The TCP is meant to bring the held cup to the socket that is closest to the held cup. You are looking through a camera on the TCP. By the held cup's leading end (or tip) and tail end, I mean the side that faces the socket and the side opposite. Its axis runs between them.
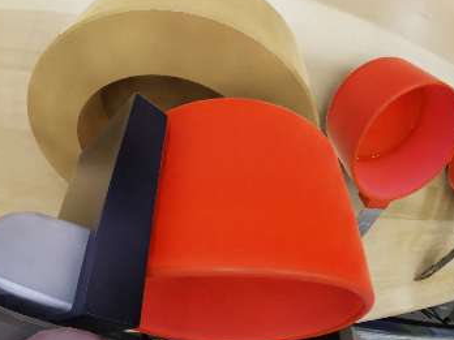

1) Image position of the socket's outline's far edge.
[163, 203]

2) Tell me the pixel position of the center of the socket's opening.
[164, 152]

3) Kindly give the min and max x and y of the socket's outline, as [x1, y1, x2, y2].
[77, 75, 258, 205]

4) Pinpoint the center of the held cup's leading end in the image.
[230, 176]

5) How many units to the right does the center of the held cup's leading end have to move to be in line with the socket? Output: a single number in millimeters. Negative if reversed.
-17.9

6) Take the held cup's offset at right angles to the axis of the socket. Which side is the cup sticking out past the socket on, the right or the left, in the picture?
right

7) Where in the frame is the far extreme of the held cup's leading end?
[215, 227]

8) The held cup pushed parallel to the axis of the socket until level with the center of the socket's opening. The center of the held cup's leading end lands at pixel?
[232, 142]

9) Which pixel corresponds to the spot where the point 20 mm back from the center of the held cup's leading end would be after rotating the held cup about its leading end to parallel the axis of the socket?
[226, 251]

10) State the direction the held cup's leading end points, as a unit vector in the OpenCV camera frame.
[0.05, -0.74, 0.67]

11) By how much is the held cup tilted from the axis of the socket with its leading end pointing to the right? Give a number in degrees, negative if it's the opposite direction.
-1

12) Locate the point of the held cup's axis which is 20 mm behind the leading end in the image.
[229, 251]

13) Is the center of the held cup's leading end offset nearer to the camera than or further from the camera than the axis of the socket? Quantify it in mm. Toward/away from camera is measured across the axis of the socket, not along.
8.2 mm nearer

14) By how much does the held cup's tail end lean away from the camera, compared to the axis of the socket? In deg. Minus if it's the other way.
0
